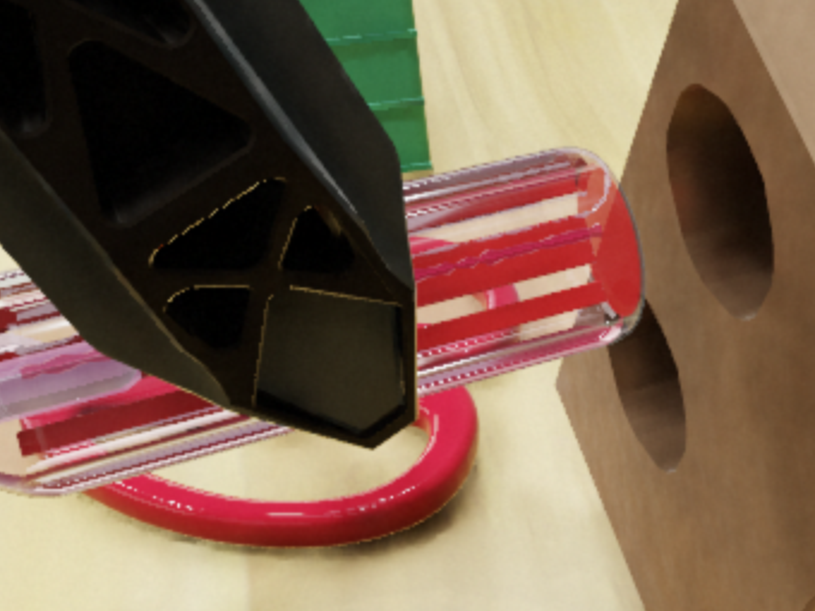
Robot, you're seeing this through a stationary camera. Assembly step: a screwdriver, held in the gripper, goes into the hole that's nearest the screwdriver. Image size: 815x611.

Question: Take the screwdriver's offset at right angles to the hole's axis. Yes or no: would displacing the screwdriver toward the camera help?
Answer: Yes
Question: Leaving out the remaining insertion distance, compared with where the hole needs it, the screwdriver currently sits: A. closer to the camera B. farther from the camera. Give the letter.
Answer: B
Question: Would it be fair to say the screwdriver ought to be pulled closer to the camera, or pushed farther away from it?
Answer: pulled
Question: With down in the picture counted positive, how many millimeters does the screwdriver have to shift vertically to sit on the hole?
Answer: -1 mm
